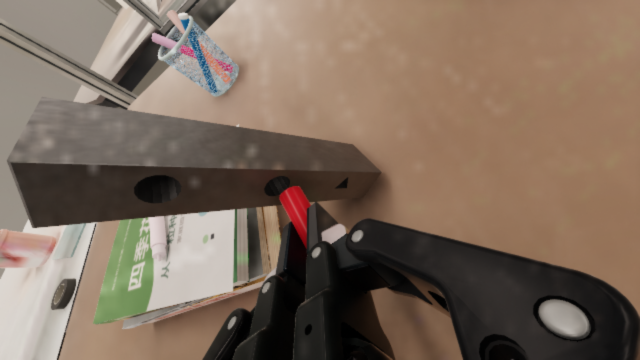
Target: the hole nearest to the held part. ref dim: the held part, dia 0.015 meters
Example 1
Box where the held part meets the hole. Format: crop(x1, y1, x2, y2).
crop(240, 160, 340, 260)
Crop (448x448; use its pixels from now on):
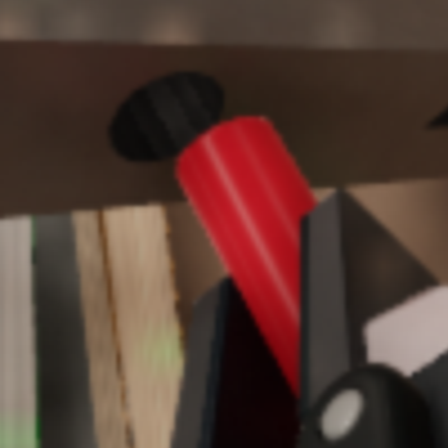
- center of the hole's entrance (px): [167, 118]
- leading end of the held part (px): [221, 145]
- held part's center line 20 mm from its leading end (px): [288, 264]
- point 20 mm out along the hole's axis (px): [226, 222]
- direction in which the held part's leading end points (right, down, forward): [-0.50, -0.77, 0.40]
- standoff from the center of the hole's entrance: 6.5 mm
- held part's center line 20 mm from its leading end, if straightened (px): [285, 251]

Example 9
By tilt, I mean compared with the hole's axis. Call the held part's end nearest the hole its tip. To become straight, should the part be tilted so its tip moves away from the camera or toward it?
It should be tilted so its tip moves away from the camera.

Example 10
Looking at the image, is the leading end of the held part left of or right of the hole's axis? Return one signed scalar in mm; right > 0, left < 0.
4.6

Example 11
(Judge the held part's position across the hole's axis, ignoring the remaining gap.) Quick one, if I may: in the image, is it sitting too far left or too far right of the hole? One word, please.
right

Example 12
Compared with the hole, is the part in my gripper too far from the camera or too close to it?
It's too far from the camera.

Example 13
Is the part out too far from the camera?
Yes
